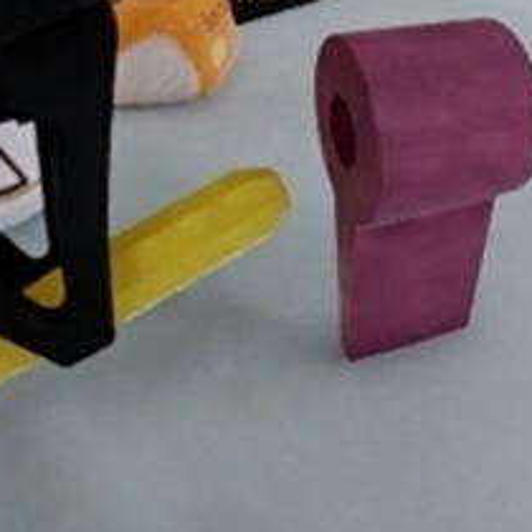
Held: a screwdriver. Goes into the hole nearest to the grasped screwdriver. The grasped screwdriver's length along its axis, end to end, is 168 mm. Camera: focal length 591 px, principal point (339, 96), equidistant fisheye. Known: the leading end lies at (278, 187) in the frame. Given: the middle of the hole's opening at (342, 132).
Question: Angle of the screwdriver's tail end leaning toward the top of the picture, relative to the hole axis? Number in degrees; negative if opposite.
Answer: -18.9
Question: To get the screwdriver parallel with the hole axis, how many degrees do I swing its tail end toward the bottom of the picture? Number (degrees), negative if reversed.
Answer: -18.9
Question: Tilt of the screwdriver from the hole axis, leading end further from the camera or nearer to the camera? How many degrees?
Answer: further, 8.4 deg
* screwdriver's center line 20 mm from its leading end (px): (211, 226)
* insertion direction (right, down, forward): [0.94, -0.14, 0.29]
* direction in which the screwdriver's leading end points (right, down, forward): [0.79, -0.43, 0.44]
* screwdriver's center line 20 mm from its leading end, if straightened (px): (201, 201)
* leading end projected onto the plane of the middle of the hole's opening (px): (344, 175)
